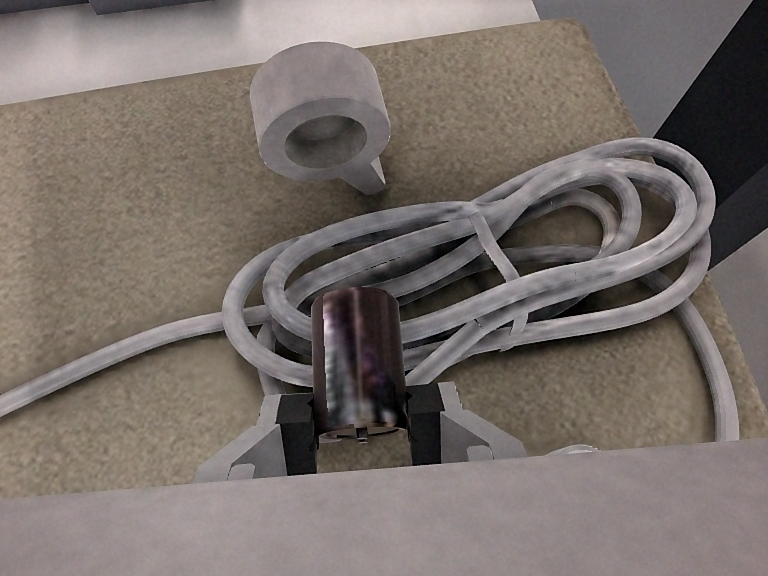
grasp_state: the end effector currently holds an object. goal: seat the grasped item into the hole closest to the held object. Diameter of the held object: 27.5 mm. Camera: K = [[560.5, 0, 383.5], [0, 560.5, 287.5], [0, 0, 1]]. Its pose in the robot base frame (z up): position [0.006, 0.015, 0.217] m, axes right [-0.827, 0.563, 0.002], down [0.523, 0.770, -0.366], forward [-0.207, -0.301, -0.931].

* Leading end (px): (354, 301)
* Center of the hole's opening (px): (326, 143)
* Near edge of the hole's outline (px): (320, 116)
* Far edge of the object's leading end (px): (357, 315)
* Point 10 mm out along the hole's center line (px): (331, 166)
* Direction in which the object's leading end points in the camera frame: [-0.07, -0.93, 0.37]
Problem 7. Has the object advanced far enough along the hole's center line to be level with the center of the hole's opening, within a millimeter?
No
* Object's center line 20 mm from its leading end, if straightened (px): (367, 361)
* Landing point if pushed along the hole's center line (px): (318, 135)
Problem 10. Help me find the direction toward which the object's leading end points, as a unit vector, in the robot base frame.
[-0.50, -0.87, 0.00]
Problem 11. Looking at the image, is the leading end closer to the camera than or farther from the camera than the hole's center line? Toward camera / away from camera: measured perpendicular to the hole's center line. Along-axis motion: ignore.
Closer
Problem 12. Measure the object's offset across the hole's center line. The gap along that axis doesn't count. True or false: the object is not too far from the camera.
True
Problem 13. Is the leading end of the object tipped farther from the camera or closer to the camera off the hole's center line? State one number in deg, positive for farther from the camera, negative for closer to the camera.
0
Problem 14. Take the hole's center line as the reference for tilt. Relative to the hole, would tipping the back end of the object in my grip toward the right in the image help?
Yes
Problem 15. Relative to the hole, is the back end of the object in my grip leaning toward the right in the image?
No
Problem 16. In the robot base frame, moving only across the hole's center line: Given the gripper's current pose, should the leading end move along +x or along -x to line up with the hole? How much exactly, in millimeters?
2.1 mm -x
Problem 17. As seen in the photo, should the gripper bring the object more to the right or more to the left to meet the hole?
It should bring it more to the right.
